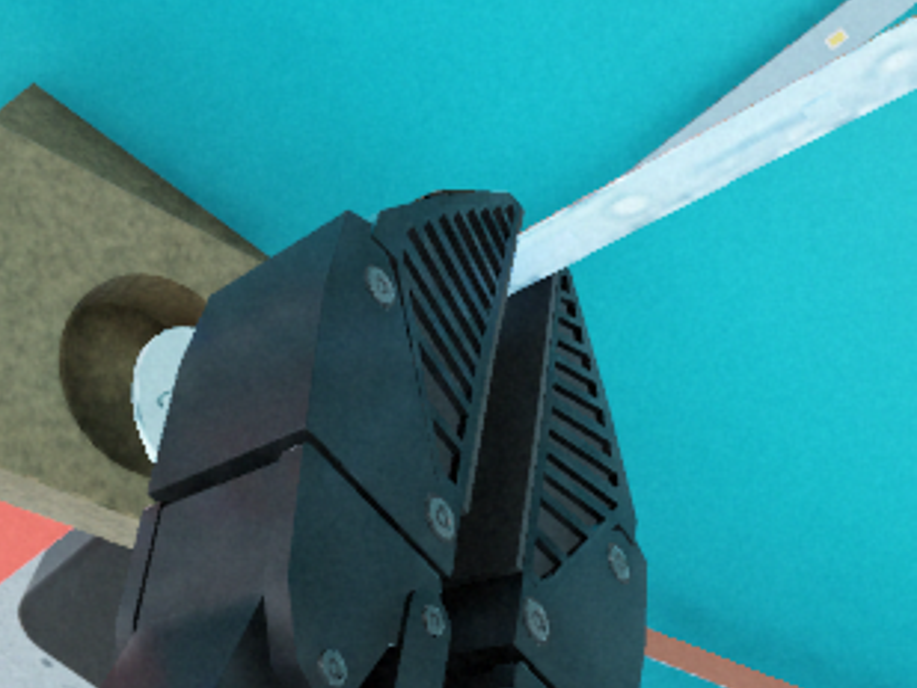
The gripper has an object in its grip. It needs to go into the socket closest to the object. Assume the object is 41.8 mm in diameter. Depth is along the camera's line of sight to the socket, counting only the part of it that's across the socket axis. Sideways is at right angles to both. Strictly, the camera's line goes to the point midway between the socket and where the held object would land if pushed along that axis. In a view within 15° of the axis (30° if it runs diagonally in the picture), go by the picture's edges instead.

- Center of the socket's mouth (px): (158, 373)
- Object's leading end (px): (206, 423)
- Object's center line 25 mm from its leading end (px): (300, 378)
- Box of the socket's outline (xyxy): [59, 274, 248, 479]
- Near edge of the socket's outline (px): (73, 416)
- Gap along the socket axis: 9 mm
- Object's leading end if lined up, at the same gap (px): (179, 361)
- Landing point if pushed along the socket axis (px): (184, 433)
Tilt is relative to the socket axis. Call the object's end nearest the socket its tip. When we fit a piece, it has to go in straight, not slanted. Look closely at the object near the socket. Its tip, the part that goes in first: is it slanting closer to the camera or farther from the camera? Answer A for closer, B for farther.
A
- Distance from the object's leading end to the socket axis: 14 mm
